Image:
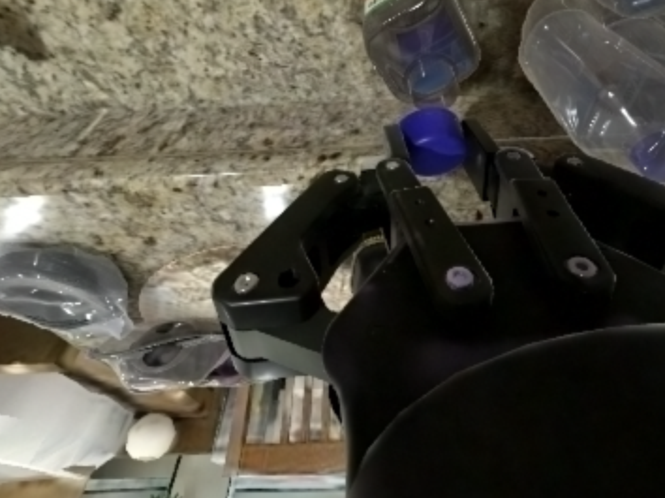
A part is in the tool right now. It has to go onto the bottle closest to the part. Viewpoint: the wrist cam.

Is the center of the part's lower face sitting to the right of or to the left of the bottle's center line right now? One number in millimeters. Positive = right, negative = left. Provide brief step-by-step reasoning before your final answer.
Leading end at (427,129), bottle at (435,93)
Gap along the axis ≈ 26.7 mm
Pushed straight on, it lands at (420,98)
Its miss has a component of 15.5 px left
Scale that way ≈ 1.92 px/mm
Offset = 15.5 / 1.92 = 8.1 mm
Answer: -8.1

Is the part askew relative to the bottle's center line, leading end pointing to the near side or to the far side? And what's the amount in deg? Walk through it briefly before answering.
If it were straight, the part would be seen about 40° from end-on
It's seen about 50° from end-on
Its tail end leans 50 - 40 = 10° to the far side, so its leading end points to the near side
Answer: near side, 10 degrees

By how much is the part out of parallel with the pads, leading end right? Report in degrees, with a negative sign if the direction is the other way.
0

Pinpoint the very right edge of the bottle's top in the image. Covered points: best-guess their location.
(459,86)

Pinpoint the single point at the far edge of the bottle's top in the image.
(439,112)

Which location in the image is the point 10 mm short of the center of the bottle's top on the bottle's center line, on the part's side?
(438,104)

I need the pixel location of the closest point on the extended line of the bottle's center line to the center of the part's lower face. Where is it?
(444,124)
